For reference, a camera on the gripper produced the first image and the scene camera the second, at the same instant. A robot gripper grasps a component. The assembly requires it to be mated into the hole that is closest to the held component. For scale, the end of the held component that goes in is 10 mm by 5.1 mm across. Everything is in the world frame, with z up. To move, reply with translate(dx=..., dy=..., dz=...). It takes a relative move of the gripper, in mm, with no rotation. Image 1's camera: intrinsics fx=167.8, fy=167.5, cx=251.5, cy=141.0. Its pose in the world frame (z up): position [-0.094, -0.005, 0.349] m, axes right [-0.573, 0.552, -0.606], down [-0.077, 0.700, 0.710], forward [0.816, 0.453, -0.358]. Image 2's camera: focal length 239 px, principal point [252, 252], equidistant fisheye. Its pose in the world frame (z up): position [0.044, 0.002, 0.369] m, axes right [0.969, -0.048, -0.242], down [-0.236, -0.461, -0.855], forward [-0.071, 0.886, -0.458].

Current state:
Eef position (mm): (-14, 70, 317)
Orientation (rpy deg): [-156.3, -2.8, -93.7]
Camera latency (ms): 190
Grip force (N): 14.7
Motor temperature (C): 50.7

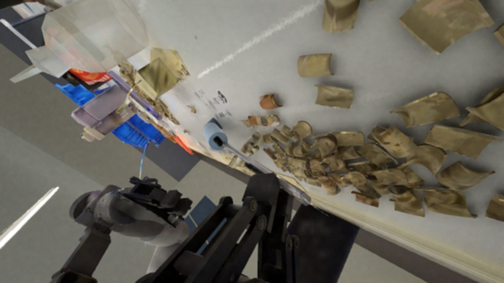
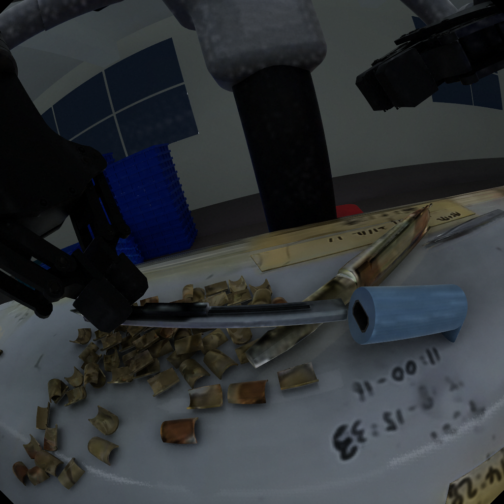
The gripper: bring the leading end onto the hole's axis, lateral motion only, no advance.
translate(dx=1, dy=-8, dz=3)
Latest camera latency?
190 ms
